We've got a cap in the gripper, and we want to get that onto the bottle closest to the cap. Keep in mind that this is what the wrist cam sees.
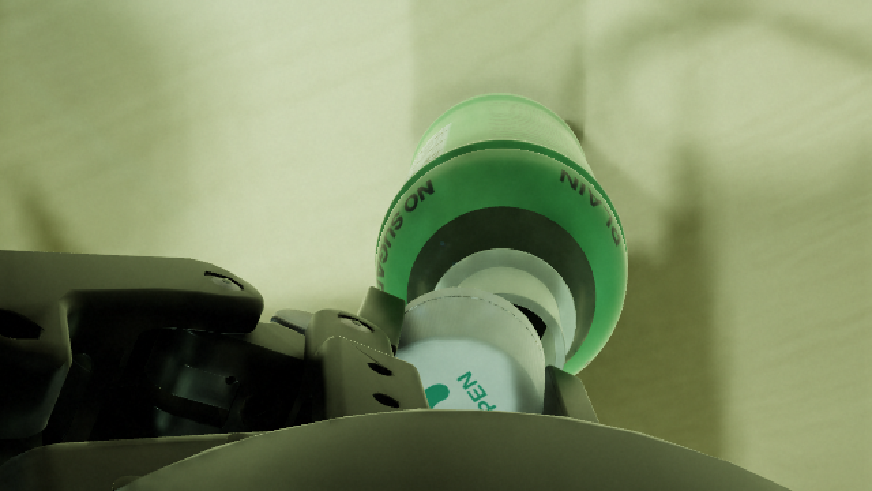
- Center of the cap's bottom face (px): (461, 363)
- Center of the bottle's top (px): (502, 353)
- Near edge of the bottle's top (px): (504, 292)
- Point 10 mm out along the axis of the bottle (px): (503, 372)
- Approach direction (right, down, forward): [0.06, -0.25, 0.97]
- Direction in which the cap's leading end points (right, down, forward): [0.10, -0.32, 0.94]
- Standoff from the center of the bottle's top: 14 mm
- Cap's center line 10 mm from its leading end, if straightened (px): (460, 384)
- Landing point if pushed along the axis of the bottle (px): (463, 339)
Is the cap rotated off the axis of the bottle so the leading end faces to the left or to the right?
Right
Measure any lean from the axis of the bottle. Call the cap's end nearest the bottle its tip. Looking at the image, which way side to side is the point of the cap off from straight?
Right
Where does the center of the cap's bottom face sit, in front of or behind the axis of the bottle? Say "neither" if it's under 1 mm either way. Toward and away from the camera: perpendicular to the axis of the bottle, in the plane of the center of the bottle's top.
In front
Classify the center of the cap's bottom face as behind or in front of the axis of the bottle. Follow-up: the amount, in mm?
In front, 3 mm
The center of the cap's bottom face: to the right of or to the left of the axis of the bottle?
Left
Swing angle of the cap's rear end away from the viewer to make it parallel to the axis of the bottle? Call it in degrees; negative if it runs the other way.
-5
